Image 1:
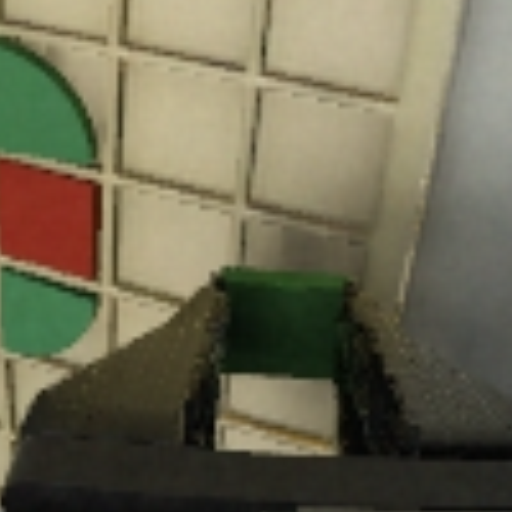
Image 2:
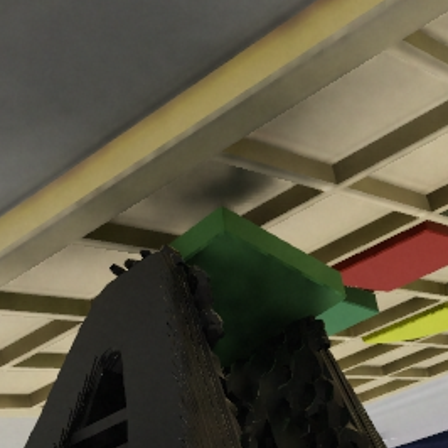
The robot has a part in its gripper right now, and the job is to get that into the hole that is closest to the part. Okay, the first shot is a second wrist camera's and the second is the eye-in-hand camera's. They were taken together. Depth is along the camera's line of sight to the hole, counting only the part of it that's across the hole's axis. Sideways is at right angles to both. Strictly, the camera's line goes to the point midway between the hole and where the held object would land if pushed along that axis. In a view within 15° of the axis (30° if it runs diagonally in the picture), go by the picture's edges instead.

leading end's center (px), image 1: [281, 317]
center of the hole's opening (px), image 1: [298, 287]
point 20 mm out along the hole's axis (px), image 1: [269, 340]
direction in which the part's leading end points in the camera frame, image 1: [0.04, -0.57, 0.82]
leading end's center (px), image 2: [223, 282]
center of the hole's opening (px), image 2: [205, 213]
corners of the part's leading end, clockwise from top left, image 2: [100, 293], [221, 203], [342, 272], [224, 348]
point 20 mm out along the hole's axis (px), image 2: [233, 337]
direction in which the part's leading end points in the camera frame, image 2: [-0.11, -0.74, 0.67]
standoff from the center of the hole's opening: 12 mm
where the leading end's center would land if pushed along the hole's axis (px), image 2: [207, 213]
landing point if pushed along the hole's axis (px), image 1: [297, 287]

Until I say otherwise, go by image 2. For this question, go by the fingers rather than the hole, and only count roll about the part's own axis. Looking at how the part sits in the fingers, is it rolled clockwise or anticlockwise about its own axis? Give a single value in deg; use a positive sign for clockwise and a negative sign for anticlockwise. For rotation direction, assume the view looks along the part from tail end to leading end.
0.6

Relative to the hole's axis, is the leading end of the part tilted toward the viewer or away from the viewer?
away

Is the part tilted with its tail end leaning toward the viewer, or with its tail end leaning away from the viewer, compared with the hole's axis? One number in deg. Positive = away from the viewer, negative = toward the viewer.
-17.8

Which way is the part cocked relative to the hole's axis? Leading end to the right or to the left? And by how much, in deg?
right, 5.4°

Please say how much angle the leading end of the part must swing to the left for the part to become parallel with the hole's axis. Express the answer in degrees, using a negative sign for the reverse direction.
5.4

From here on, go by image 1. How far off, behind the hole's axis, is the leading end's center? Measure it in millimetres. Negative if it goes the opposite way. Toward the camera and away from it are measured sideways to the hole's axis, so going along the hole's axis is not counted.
0
